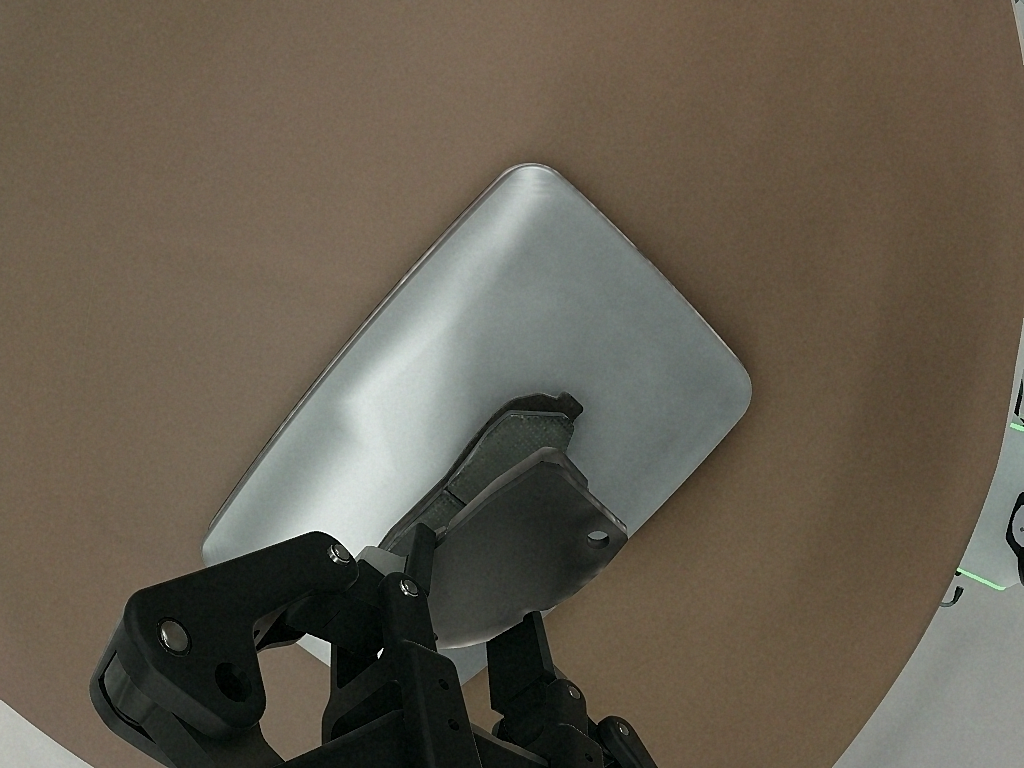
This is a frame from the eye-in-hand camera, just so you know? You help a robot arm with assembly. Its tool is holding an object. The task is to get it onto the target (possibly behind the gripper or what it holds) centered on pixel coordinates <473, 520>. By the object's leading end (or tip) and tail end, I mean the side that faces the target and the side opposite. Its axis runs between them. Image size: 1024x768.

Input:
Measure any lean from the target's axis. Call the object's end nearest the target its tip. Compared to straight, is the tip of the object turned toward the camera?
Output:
Yes
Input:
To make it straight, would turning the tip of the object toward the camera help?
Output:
No
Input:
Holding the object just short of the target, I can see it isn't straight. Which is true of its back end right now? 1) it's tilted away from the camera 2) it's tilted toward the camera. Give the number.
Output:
1
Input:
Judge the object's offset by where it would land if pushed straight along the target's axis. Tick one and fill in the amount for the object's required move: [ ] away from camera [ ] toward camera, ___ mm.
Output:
Away from camera, 4.7 mm
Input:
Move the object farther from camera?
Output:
Yes
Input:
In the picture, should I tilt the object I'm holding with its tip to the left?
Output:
Yes
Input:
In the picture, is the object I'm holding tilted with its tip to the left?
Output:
No
